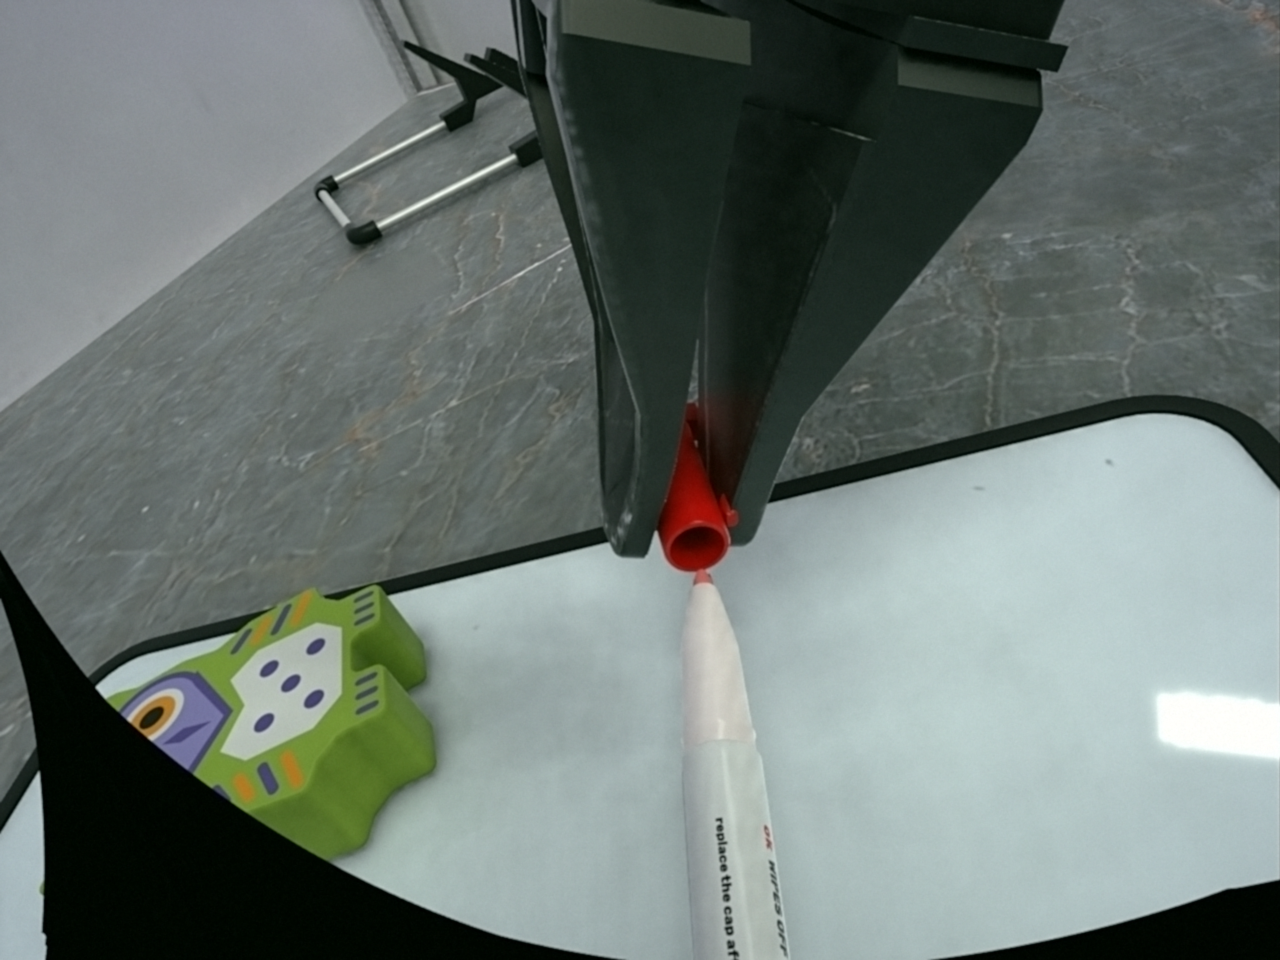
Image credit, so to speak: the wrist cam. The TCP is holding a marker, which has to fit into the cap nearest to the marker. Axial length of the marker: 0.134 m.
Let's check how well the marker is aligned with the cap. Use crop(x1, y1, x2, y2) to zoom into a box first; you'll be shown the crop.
crop(580, 440, 860, 720)
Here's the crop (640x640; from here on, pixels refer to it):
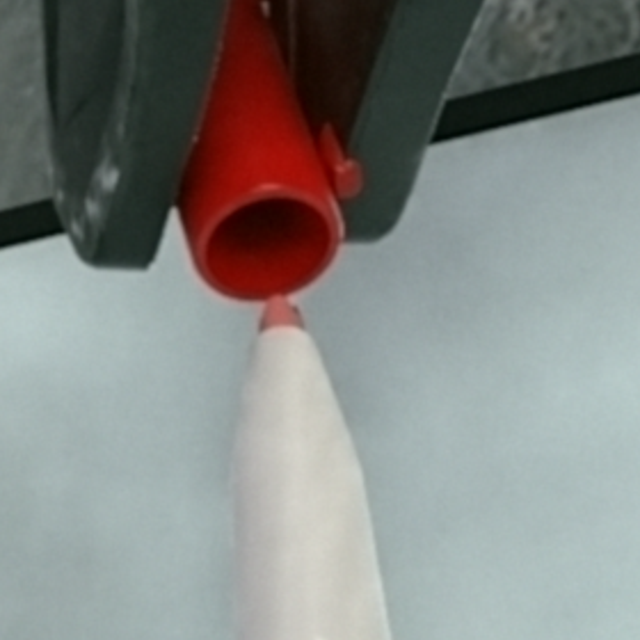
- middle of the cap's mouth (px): x=268, y=246
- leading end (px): x=278, y=300
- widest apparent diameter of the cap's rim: 130 px
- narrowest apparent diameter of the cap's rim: 94 px
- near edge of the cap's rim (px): x=252, y=200
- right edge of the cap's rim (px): x=329, y=226
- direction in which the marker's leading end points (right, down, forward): [-0.02, -0.64, 0.77]
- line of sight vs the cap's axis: 43.4°
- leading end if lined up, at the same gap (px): x=278, y=279
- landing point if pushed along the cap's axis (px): x=267, y=267
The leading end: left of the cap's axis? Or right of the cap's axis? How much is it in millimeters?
0 mm
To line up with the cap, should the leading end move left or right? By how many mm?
0 mm
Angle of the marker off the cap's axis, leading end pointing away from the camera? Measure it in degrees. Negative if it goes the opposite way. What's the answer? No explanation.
-0.7
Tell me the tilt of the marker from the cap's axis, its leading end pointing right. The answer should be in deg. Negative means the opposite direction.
8.9
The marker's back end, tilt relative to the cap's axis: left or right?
left
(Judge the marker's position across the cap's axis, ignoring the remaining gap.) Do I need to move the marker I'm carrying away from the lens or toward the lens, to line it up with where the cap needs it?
I need to move it toward the lens.
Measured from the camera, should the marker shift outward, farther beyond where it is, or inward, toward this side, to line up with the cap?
Inward
